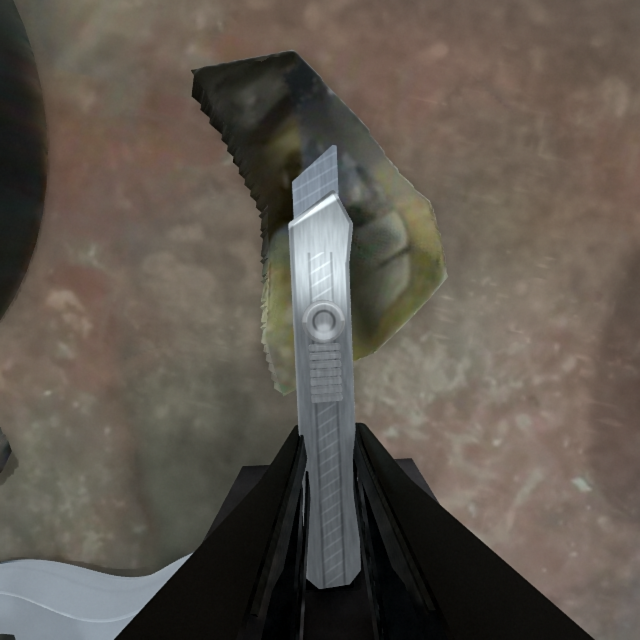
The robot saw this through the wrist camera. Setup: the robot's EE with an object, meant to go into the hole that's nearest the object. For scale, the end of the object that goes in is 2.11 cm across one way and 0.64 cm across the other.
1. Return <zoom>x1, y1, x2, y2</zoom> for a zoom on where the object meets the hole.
<zoom>190, 310, 490, 610</zoom>
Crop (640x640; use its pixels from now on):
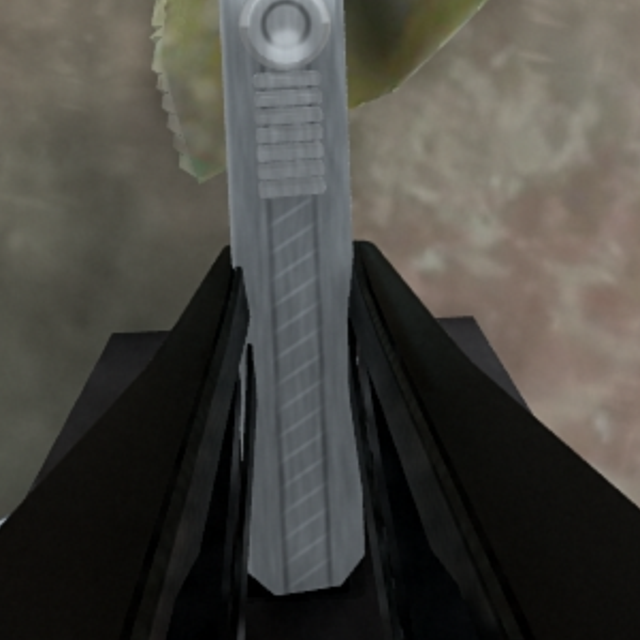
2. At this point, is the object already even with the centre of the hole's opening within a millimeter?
Yes
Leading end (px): [305, 574]
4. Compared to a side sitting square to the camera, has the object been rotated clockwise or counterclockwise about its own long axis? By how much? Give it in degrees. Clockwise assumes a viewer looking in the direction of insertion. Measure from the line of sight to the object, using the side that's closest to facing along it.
Counterclockwise, 6 degrees
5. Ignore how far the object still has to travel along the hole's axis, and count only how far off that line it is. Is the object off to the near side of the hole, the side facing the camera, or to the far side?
near
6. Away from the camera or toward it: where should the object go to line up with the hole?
Away from it
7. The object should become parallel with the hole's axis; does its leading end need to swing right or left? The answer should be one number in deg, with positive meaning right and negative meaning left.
1
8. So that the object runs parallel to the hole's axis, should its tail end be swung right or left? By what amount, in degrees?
Left, 1 degree
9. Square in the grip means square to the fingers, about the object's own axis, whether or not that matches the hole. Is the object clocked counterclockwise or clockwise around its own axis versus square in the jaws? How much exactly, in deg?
Counterclockwise, 5 degrees
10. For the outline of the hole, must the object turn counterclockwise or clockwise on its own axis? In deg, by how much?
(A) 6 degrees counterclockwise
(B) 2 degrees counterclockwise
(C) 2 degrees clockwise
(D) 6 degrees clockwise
D
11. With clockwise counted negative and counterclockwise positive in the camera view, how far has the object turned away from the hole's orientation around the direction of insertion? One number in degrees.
+6°
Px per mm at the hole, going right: 5.5
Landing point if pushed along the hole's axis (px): [306, 577]
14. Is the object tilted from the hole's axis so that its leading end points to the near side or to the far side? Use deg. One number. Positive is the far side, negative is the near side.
1
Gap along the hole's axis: 0.001 m
